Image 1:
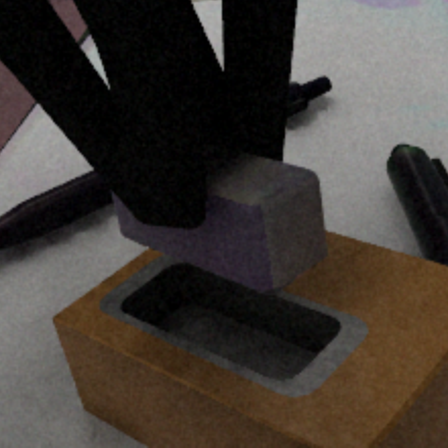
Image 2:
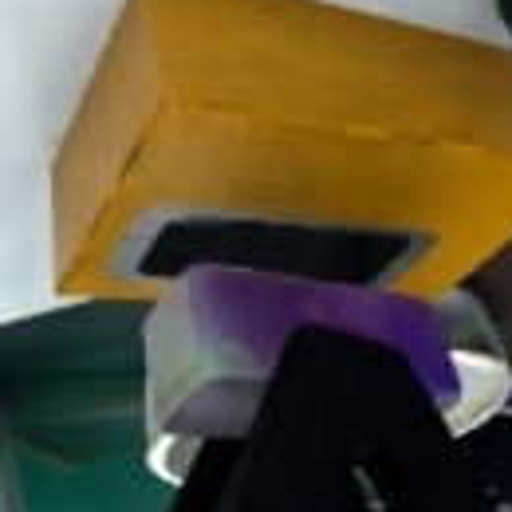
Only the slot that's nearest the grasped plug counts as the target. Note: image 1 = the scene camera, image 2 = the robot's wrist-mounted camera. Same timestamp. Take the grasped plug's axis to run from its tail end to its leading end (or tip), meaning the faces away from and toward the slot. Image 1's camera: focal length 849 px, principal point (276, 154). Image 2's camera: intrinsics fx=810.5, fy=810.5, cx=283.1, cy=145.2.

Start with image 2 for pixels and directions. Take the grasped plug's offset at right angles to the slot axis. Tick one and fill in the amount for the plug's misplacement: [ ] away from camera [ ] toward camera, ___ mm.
Toward camera, 4 mm
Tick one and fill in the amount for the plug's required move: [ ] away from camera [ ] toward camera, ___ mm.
Away from camera, 4 mm
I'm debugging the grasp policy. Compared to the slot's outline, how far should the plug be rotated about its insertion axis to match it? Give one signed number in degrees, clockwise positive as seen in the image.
-4°
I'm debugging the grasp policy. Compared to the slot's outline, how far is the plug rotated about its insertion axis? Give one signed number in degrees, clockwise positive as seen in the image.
4°
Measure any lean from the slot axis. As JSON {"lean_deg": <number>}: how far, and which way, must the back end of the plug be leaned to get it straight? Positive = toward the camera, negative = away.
{"lean_deg": -6}
